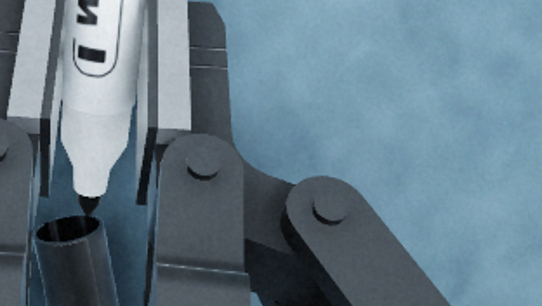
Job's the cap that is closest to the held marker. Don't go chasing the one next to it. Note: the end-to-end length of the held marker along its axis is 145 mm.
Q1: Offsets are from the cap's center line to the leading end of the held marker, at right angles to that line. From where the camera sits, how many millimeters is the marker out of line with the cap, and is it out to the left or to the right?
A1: 4.6 mm, to the right
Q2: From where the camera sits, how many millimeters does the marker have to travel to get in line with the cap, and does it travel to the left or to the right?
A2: 4.6 mm, to the left
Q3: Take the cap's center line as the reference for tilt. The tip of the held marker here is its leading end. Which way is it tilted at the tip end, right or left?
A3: left
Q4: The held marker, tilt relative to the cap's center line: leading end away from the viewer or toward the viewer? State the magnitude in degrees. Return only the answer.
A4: 15° away
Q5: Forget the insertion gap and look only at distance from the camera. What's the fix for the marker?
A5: Move it away from the camera.
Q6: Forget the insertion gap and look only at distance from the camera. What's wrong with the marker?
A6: Too close to the camera.
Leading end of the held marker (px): (87, 213)
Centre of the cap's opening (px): (67, 228)
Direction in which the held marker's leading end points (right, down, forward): [-0.08, 0.88, 0.47]
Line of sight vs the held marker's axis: 56°
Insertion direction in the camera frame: [0.17, 0.95, 0.25]
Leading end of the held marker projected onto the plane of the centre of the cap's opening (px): (90, 229)
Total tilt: 19°
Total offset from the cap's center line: 5.3 mm
